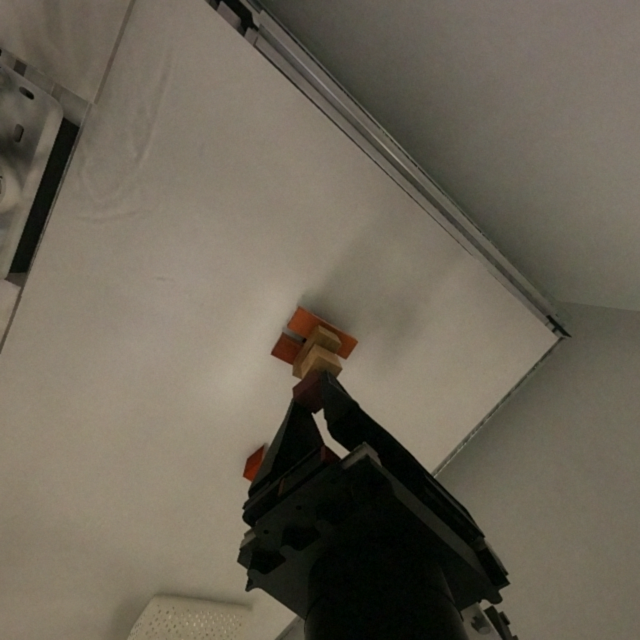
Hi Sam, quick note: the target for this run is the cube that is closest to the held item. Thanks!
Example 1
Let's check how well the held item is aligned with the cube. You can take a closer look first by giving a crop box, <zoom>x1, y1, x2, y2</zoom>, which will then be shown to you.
<zoom>260, 350, 360, 450</zoom>
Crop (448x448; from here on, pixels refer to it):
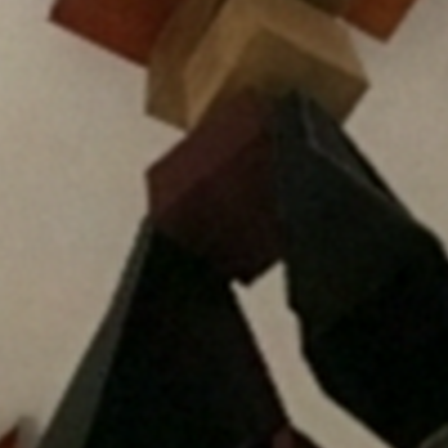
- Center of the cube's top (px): (280, 110)
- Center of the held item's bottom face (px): (241, 161)
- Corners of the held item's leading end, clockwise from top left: (142, 168), (248, 80), (336, 155), (236, 235)
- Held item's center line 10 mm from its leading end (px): (249, 197)
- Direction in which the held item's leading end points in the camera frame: [-0.18, -0.39, 0.90]
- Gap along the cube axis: 4 mm
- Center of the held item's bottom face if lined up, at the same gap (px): (283, 122)

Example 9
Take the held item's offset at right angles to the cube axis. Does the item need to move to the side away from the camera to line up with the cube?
No

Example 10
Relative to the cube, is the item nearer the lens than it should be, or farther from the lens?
Farther

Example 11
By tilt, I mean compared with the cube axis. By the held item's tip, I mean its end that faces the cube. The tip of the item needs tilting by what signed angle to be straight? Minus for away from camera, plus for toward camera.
-8°

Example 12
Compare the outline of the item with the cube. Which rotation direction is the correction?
Counterclockwise

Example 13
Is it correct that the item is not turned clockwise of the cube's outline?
No

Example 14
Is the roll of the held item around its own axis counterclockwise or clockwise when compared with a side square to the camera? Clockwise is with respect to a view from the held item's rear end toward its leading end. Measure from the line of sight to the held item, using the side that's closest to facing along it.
Counterclockwise
